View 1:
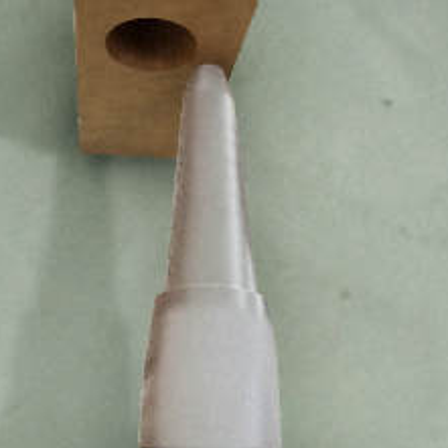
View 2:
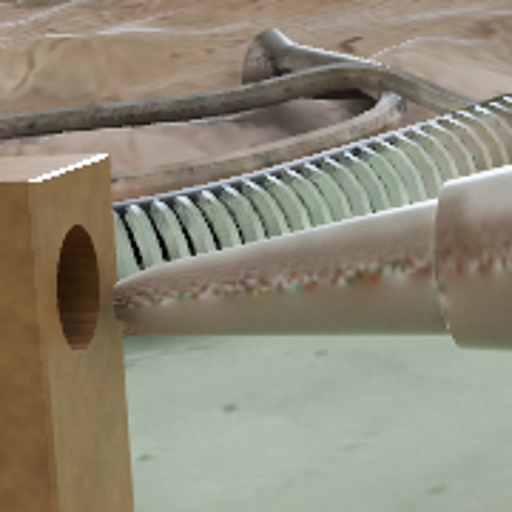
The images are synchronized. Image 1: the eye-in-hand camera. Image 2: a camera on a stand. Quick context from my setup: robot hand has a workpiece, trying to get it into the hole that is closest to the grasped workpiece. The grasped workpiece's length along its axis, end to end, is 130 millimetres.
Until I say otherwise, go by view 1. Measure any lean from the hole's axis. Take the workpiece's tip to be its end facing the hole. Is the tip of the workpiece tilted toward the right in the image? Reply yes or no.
yes

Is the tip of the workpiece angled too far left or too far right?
Too far right

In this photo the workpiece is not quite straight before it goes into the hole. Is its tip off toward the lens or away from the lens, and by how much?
Away from the lens, 6°

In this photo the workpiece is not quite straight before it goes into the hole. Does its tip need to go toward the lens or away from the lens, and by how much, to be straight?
Toward the lens, 6°

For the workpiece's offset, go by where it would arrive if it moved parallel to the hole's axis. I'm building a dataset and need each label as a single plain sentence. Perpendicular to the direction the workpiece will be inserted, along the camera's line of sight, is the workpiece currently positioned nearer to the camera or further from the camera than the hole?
It is positioned further from the camera.

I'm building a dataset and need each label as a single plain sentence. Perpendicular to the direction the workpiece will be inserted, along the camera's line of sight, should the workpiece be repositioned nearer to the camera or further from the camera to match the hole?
It should be repositioned nearer to the camera.
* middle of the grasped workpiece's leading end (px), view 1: [207, 74]
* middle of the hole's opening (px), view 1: [151, 46]
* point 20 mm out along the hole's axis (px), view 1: [157, 189]
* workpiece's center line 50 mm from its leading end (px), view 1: [209, 399]
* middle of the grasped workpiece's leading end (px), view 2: [121, 304]
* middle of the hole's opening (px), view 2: [79, 288]
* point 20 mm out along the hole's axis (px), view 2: [274, 284]
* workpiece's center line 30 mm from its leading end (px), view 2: [403, 270]
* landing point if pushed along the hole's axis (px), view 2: [107, 304]
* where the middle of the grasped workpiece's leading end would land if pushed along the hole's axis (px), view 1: [207, 64]

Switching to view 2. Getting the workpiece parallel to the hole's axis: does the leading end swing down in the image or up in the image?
up

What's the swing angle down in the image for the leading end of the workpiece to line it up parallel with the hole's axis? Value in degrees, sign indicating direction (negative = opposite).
-5
